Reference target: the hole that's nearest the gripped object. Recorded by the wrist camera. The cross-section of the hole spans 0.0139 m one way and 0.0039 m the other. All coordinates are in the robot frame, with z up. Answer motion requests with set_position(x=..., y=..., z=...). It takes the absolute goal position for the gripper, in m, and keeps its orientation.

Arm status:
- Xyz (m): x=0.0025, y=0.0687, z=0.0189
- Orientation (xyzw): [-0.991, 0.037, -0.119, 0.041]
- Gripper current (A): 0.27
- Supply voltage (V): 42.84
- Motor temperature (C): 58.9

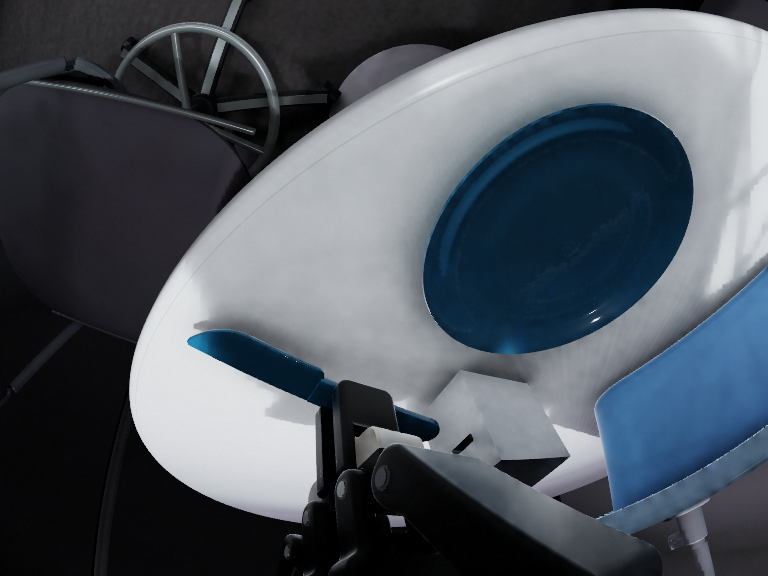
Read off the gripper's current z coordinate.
0.0189
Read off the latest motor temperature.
58.9 C
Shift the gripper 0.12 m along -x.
set_position(x=-0.1175, y=0.0687, z=0.0189)
